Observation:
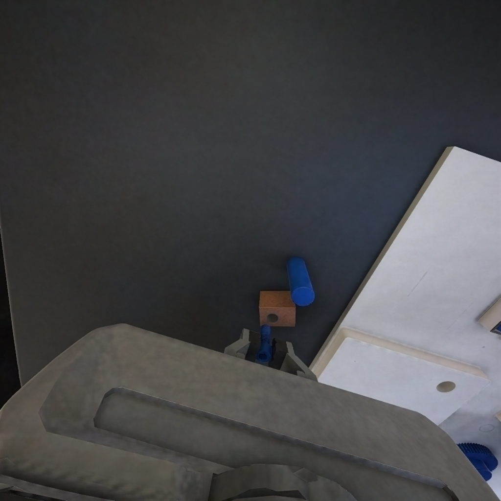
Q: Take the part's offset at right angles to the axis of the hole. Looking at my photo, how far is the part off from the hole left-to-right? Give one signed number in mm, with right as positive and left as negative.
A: -6 mm

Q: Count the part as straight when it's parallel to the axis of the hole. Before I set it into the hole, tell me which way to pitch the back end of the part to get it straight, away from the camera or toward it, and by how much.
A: Toward the camera by 4°

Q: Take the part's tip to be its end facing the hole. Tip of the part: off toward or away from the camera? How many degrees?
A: Toward, 4°

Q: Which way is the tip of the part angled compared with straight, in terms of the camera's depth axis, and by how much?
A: Toward the camera, 4°

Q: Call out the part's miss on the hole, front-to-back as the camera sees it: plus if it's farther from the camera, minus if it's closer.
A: +5 mm
